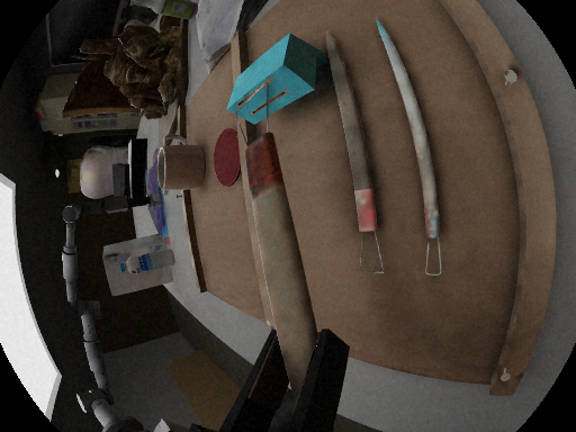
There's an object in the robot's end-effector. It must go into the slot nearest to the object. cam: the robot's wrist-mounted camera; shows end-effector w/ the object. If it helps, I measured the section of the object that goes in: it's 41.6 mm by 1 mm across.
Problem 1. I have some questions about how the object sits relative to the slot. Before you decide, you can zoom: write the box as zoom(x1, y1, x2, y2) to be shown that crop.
zoom(100, 0, 340, 240)
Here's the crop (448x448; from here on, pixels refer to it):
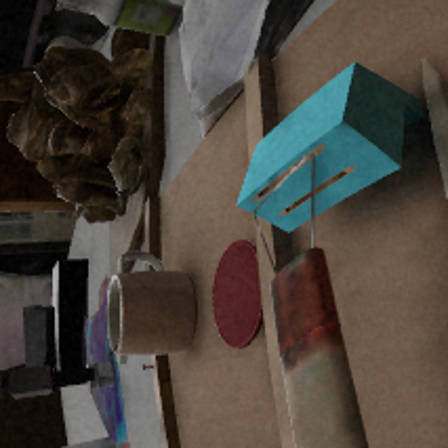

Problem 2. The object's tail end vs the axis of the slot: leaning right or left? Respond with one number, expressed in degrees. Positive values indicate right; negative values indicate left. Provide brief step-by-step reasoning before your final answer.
Leading end at [281, 181]
50 mm back along its center line: [296, 271]
If it were straight, that would be at [256, 280]
The difference has a component of 36.4 px right
At about 2.71 px/mm, that's 36.4 / 2.71 = 13.4 mm
Its tail end leans asin(13.4 / 50) = 16° that way, so its leading end points left
So: 16

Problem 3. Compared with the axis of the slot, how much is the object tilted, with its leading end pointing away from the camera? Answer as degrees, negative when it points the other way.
11

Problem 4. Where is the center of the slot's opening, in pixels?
[284, 175]

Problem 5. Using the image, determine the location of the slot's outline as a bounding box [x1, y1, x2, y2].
[258, 152, 315, 196]

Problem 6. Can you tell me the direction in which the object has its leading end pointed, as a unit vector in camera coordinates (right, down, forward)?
[-0.21, -0.94, 0.27]
